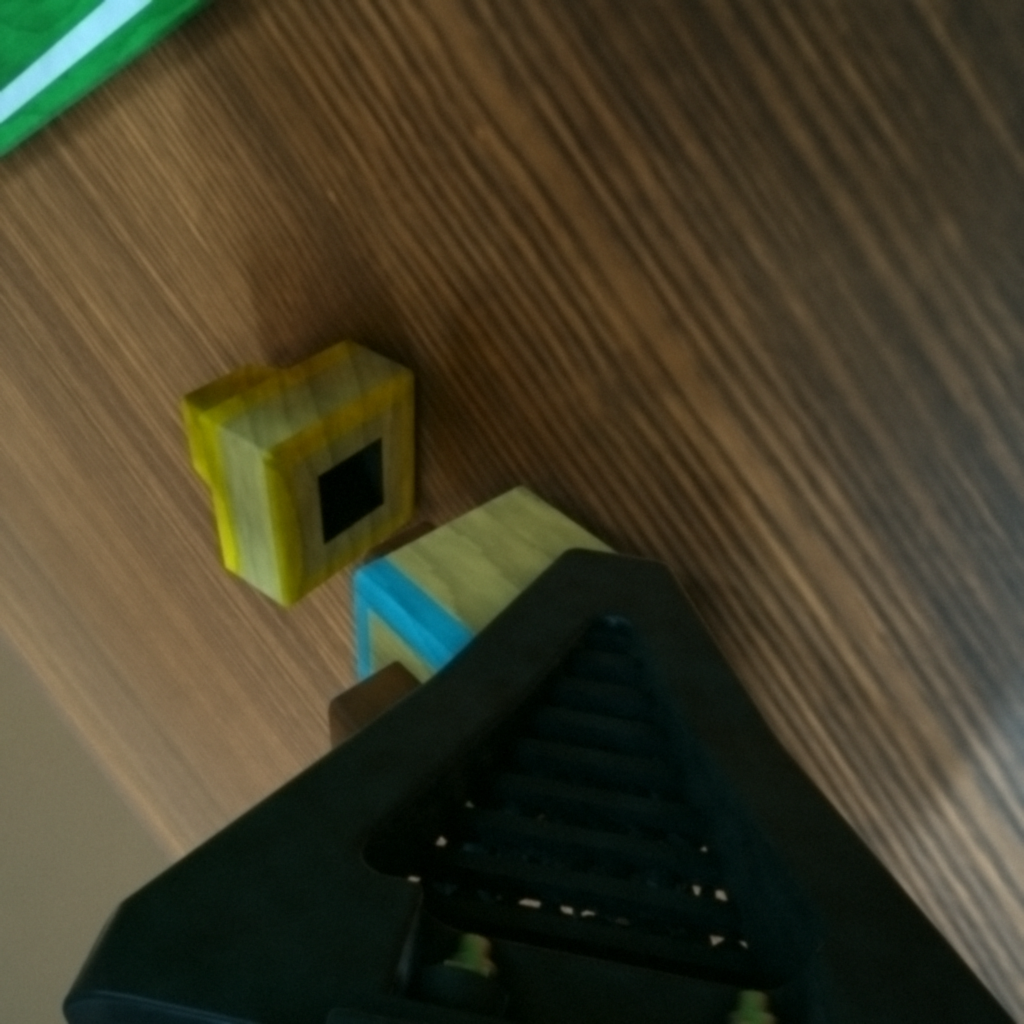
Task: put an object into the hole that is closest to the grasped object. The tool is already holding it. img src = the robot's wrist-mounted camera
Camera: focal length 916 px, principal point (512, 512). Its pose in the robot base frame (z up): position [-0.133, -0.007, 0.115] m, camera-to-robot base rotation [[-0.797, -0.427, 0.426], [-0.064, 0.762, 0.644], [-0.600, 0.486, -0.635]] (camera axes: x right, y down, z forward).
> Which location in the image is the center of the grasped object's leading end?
(393, 561)

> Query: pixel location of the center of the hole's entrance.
(353, 491)

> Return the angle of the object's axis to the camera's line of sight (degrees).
54

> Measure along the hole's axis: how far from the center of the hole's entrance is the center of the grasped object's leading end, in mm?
10.3 mm

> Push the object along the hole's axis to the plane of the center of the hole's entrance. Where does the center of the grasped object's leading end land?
(347, 533)

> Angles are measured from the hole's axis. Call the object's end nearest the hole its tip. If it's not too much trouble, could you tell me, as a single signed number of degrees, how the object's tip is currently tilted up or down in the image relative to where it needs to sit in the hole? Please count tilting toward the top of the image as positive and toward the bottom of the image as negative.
+8°

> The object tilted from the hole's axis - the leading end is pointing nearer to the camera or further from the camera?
Further

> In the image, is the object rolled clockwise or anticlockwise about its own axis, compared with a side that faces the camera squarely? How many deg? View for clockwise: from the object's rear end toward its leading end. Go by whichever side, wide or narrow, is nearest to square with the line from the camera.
33° clockwise

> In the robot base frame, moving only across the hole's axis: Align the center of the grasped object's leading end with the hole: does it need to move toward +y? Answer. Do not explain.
No

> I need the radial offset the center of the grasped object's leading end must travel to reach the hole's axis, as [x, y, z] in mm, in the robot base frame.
[0.0, -7.8, -1.9]

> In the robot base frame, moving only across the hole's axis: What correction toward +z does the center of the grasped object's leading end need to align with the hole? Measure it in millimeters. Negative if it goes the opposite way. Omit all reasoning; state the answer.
-1.9

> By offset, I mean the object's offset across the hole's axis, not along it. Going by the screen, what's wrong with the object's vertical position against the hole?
It's low

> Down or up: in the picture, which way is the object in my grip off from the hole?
down

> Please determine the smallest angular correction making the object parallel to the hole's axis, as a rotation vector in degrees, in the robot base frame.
[0, -10, 0]

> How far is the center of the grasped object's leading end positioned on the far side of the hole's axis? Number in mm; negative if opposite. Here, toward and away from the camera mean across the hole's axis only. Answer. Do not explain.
4.9

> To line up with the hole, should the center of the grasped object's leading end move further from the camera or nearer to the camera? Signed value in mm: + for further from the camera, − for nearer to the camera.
-4.9
